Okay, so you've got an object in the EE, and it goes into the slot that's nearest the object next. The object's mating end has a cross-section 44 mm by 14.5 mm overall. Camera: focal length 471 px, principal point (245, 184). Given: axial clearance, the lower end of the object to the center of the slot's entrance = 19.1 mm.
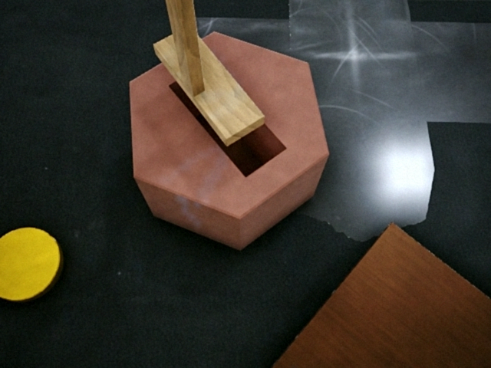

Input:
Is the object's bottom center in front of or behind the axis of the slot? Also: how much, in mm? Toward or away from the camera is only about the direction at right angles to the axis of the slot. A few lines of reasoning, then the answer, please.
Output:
Bottom at (207, 87), slot at (225, 116)
Gap along the axis ≈ 19.1 mm
Pushed straight in, it lands at (211, 117)
Its miss has a component of 0.2 px toward the viewer
Scale that way ≈ 2.33 px/mm
Offset = 0.2 / 2.33 = 0.1 mm
So: 0.1 mm in front

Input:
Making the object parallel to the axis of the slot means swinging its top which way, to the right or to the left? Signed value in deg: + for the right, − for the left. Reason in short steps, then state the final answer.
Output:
Bottom at (207, 87)
30 mm back along its center line: (200, 24)
If it were straight, that would be at (200, 24)
The difference has a component of 0.8 px to the left
At about 3.64 px/mm, that's 0.8 / 3.64 = 0.2 mm
Its top leans asin(0.2 / 30) = 0° that way
So: 0

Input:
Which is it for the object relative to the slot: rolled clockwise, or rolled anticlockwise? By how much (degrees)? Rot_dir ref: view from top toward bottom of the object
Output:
3 deg clockwise
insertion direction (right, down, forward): [-0.01, 0.39, 0.92]
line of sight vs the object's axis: 35 deg
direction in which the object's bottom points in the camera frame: [0.00, 0.39, 0.92]
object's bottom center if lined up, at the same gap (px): (224, 86)
